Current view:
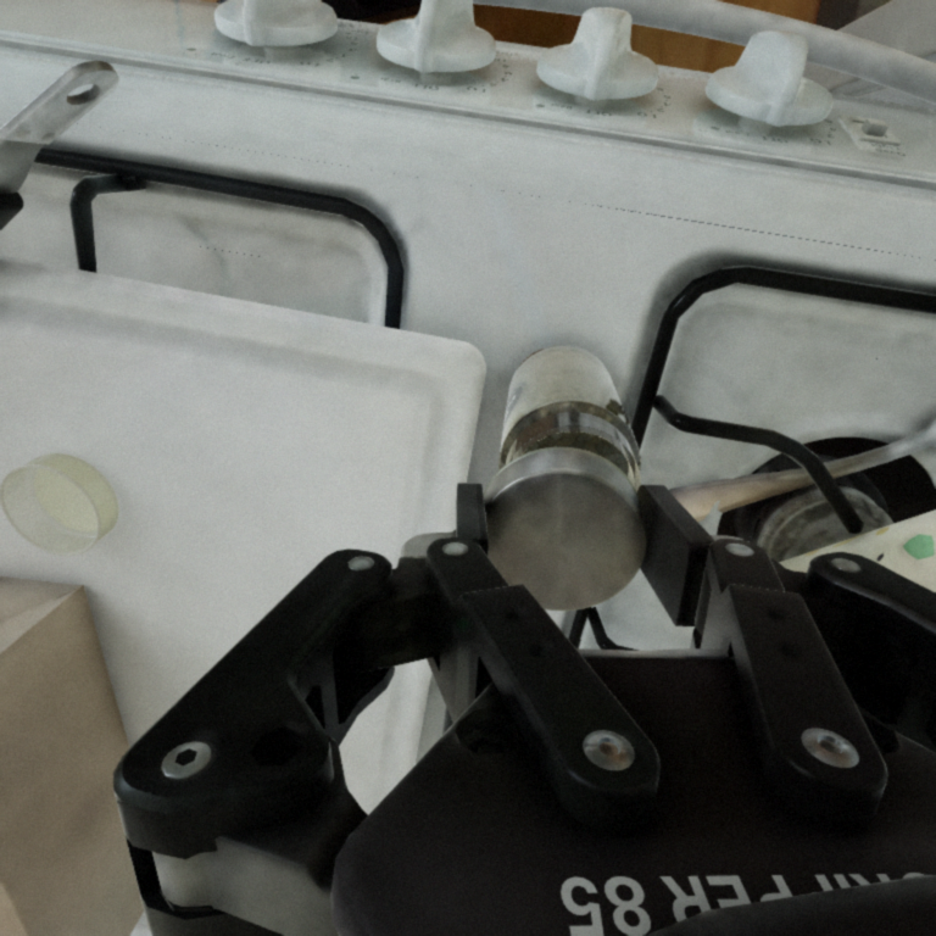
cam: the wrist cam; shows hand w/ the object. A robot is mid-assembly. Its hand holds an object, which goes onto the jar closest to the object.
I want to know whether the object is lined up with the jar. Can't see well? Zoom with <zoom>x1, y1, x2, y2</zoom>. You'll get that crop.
<zoom>420, 340, 750, 670</zoom>
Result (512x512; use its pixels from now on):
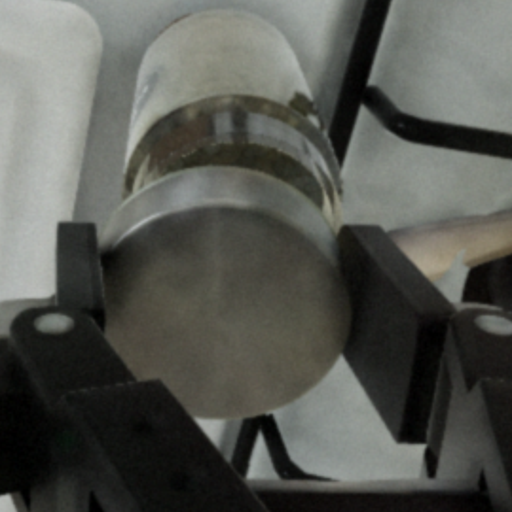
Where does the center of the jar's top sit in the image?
(234, 231)
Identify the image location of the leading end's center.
(215, 277)
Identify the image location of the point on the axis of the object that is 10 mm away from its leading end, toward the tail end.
(216, 307)
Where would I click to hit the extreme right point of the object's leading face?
(344, 268)
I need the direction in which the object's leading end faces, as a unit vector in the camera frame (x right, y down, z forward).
[0.12, -0.44, 0.89]
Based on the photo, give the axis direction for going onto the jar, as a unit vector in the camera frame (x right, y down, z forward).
[0.11, -0.42, 0.90]
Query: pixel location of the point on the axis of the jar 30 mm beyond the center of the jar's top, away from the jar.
(245, 320)
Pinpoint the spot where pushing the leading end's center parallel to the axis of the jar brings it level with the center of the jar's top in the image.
(214, 267)
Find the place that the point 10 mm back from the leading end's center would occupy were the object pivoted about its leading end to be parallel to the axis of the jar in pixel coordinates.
(217, 306)
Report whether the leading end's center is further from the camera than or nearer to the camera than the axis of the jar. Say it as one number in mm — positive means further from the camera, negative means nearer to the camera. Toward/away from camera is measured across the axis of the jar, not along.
7.1
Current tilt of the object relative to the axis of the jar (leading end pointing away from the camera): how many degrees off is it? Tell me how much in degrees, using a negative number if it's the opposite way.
-1.0
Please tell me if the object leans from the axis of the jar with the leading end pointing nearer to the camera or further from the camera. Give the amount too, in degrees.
nearer, 1.0°
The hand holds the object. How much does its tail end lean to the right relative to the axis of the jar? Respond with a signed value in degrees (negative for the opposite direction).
-0.7
